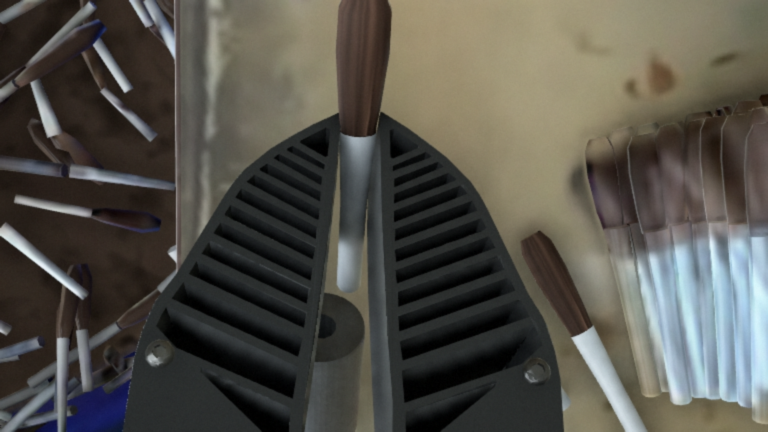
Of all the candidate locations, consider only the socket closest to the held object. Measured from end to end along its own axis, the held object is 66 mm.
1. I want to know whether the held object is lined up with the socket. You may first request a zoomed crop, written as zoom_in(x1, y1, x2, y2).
zoom_in(250, 140, 480, 370)
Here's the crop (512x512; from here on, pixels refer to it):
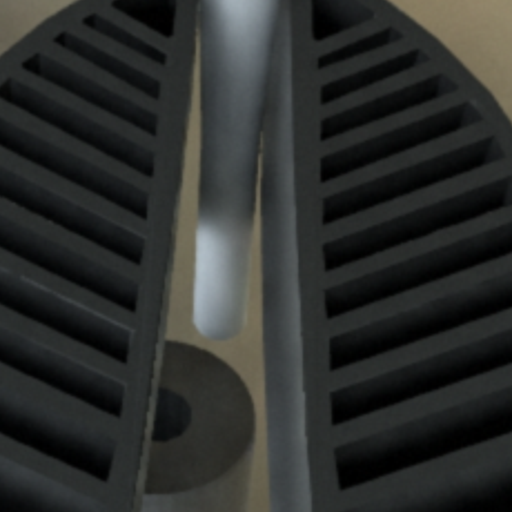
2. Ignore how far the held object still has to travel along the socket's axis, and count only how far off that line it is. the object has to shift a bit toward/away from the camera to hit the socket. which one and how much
toward, 8.4 mm
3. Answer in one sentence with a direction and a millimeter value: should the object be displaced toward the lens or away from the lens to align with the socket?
It should be displaced 8.4 mm toward the lens.
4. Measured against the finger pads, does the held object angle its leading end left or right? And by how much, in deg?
right, 0.4 deg
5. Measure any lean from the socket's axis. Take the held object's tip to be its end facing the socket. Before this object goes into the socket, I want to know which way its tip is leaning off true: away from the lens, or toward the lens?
Away from the lens
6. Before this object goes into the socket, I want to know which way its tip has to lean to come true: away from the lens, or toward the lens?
Toward the lens
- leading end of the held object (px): (219, 320)
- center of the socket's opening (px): (157, 414)
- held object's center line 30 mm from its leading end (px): (233, 77)
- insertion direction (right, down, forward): [-0.07, 0.71, 0.70]
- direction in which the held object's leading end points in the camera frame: [-0.06, 0.66, 0.75]
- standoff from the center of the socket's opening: 2.6 mm
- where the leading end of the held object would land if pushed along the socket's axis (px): (218, 339)
